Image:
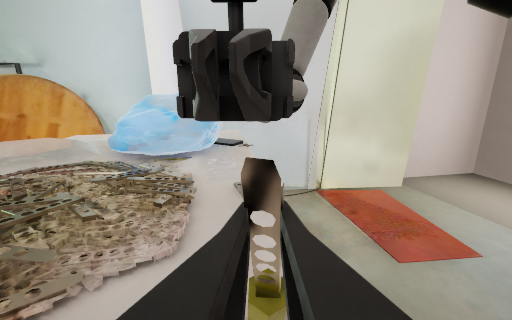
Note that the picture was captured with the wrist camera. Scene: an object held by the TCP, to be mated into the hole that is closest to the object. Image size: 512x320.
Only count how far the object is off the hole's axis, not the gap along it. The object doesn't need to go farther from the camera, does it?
No, it doesn't.
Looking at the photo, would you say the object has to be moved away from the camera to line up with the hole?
No
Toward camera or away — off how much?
1.8 mm away from the camera.
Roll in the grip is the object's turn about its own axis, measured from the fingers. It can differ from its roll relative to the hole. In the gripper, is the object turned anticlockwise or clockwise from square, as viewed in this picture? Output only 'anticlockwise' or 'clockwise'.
clockwise
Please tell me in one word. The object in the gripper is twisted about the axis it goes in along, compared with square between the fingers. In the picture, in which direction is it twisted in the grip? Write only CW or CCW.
CW
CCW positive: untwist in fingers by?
+12.1°
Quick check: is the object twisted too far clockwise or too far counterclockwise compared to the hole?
clockwise
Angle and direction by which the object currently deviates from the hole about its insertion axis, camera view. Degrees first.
11.6° clockwise
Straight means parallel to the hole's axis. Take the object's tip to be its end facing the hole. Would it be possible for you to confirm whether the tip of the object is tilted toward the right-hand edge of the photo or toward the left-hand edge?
It is tilted toward the right-hand edge.
